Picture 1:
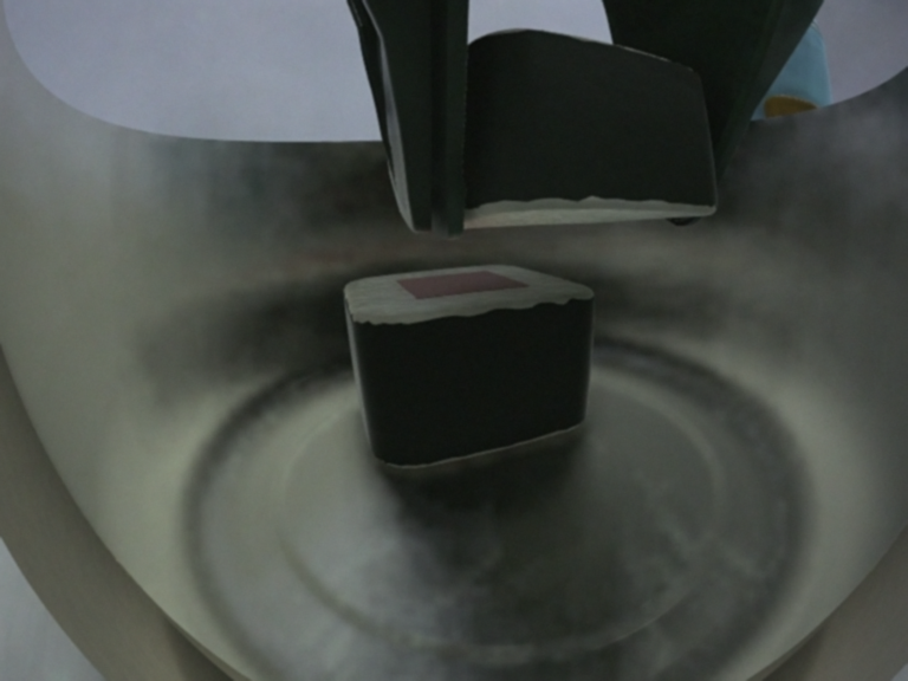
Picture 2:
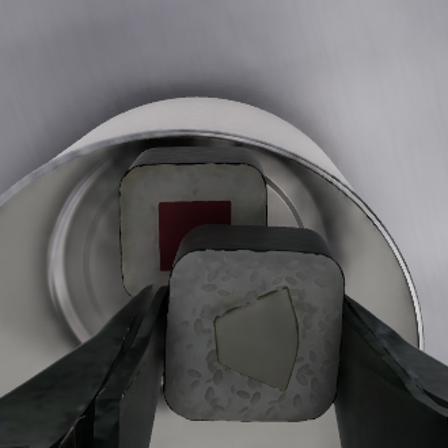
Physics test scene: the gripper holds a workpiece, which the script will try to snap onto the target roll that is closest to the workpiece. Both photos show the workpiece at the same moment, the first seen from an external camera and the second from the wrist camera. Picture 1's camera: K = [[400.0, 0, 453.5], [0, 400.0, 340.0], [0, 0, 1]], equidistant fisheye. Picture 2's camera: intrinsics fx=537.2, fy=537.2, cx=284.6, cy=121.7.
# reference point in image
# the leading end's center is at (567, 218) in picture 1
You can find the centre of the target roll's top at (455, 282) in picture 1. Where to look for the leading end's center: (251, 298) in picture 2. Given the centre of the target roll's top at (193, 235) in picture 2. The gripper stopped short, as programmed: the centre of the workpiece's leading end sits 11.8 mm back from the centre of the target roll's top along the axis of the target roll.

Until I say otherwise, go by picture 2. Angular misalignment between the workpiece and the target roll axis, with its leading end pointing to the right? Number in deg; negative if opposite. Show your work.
Leading end at (251, 298)
20 mm back along its center line: (254, 331)
If it were straight, that would be at (255, 338)
The difference has a component of 1.0 px to the left
At about 4.22 px/mm, that's 1.0 / 4.22 = 0.2 mm
Its tail end leans asin(0.2 / 20) = 1° that way, so its leading end points to the right
=> 1

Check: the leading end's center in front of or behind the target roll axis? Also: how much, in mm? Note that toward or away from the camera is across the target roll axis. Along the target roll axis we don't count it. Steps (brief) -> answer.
Picture 2: leading end at (251, 298), target roll at (193, 235)
Picture 1: leading end at (567, 218), target roll at (455, 282)
Let g be the gap along the axis, d the offset away from picture 2's camera, and s the offset to the right in picture 2
s ≈ 16.7 mm
In picture 2 it looks 14.4 mm out along the axis: 0.36 g + 0.92 d - 0.14 s = 14.4
In picture 1 it looks 10.1 mm out along the axis: 0.99 g - 0.17 d + 0.05 s = 10.1
Solving: g = 11.7 mm, d = 13.6 mm
=> behind, 13.6 mm

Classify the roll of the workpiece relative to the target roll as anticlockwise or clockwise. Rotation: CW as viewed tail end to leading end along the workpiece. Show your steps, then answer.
Across its leading end, its midline runs from (175, 296) to (325, 300)
Matched to the target roll, that would run from (175, 301) to (326, 295)
So it's rolled about 4° clockwise
=> clockwise

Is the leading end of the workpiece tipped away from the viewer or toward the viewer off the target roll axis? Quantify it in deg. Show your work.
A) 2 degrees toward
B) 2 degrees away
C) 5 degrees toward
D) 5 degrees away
Leading end at (251, 298)
20 mm back along its center line: (254, 331)
If it were straight, that would be at (255, 338)
The difference has a component of 7.1 px toward the viewer
At about 3.92 px/mm, that's 7.1 / 3.92 = 1.8 mm
Its tail end leans asin(1.8 / 20) = 5° that way, so its leading end points away from the viewer
=> D
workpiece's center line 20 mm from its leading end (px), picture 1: (555, 108)
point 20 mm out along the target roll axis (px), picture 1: (449, 177)
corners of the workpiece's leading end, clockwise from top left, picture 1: (426, 232), (496, 210), (738, 215), (598, 223)
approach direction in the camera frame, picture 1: [0.05, 0.95, 0.31]
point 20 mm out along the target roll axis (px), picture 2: (188, 264)
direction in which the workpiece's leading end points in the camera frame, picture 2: [-0.09, -0.06, 0.99]
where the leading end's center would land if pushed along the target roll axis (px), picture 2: (250, 279)
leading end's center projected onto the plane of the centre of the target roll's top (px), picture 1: (567, 286)

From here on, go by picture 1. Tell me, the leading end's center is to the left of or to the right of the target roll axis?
right

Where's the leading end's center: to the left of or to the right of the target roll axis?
right
